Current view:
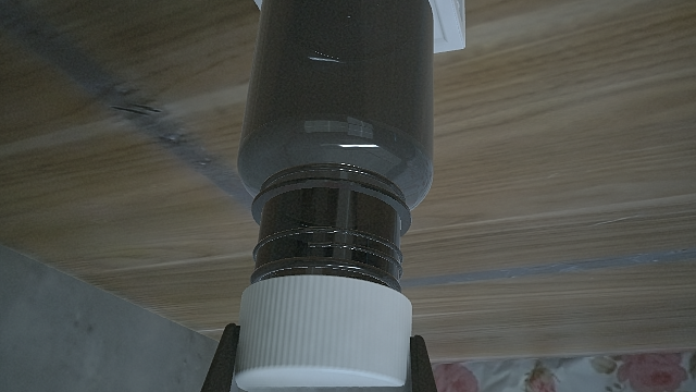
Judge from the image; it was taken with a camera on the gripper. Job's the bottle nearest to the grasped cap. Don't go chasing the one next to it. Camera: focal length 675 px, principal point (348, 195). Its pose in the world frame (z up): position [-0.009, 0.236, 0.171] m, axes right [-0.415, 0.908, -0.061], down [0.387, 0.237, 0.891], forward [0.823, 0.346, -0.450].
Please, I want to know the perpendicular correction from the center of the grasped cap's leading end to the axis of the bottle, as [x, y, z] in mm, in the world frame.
[-1.8, -1.2, 0.0]
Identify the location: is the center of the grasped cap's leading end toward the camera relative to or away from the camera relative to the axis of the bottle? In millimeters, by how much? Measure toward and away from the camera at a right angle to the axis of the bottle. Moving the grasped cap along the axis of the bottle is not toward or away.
2.1 mm away
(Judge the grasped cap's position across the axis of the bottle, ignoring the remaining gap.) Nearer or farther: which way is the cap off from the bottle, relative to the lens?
Farther
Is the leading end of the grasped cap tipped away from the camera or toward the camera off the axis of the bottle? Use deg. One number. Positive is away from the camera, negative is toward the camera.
0
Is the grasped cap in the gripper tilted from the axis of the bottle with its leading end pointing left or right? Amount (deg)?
0°
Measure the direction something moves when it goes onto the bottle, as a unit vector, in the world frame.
[0.00, 0.00, -1.00]
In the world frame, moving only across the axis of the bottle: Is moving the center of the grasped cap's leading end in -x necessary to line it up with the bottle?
yes
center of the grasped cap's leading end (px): (326, 303)
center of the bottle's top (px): (325, 292)
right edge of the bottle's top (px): (401, 298)
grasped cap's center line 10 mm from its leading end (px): (323, 348)
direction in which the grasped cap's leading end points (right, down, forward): [0.05, -0.89, 0.44]
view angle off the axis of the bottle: 72°
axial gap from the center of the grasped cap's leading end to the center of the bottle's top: 1.8 mm
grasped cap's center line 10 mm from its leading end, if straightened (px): (323, 348)
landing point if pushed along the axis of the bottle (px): (327, 295)
